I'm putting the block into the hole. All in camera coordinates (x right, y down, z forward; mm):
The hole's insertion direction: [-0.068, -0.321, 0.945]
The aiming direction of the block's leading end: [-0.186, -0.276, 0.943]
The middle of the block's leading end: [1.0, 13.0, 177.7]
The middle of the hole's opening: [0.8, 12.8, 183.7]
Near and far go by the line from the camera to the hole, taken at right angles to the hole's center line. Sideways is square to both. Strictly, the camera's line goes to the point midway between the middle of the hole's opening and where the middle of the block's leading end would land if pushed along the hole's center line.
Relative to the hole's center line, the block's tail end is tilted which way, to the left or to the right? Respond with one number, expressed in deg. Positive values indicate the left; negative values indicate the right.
-7

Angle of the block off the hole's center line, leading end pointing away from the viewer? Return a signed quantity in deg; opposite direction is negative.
1

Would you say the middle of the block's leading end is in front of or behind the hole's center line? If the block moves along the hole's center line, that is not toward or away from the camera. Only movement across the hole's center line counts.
In front
